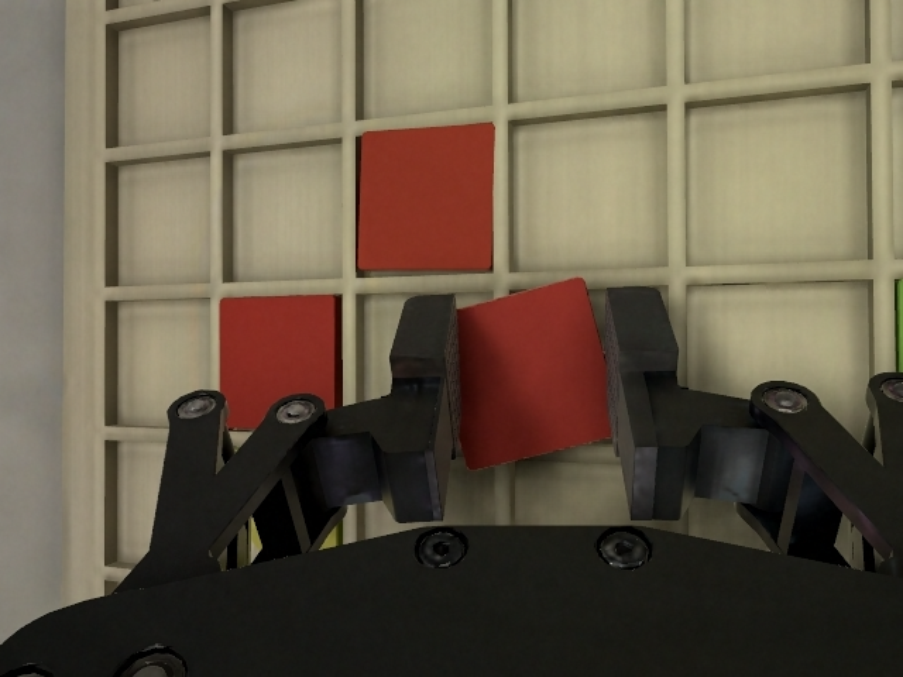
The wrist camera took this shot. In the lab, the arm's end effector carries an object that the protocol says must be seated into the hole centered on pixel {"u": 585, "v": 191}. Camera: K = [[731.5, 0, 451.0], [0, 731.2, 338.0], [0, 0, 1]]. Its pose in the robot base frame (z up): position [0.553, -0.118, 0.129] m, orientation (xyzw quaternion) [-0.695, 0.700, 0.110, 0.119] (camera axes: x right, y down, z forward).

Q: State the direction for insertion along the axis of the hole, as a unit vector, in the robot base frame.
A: [0.00, 0.00, -1.00]

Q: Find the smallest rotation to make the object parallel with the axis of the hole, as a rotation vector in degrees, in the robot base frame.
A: [-12, 8, 0]

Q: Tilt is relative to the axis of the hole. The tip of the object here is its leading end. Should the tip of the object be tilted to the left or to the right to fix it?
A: The tip should be tilted to the right.
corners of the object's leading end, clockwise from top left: (427, 317), (581, 274), (622, 428), (469, 466)

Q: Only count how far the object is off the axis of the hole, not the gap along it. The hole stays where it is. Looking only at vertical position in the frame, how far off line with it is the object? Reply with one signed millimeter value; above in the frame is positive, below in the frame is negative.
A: -30.3 mm

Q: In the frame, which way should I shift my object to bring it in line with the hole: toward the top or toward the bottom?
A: top

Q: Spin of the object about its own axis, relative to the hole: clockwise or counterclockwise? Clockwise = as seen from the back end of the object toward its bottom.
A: counterclockwise

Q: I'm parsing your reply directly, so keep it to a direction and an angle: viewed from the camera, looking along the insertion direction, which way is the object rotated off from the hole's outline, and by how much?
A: counterclockwise 14°

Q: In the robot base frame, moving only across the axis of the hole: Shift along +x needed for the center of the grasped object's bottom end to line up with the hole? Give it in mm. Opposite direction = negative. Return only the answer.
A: 30.3
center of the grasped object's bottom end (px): (524, 372)
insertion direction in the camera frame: [0.32, 0.01, 0.95]

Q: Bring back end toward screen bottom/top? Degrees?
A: Toward screen top, 7°

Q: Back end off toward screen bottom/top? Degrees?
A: Toward screen bottom, 7°
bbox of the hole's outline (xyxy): [507, 102, 669, 273]
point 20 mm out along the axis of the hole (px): (564, 162)

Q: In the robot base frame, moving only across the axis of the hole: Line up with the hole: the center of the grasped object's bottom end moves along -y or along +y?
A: -y
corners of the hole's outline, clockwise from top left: (507, 120), (667, 102), (669, 267), (508, 273)

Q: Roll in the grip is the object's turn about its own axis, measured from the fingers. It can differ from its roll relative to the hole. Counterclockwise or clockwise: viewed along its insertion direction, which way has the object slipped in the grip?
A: It has slipped counterclockwise in the grip.

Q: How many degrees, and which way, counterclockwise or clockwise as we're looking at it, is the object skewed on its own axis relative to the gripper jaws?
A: 13 degrees counterclockwise
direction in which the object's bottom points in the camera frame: [0.11, -0.12, 0.99]

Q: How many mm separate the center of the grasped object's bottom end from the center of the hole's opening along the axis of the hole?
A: Unclear when looking along the axis: probably 4 to 17 mm. A look from the side would settle it.
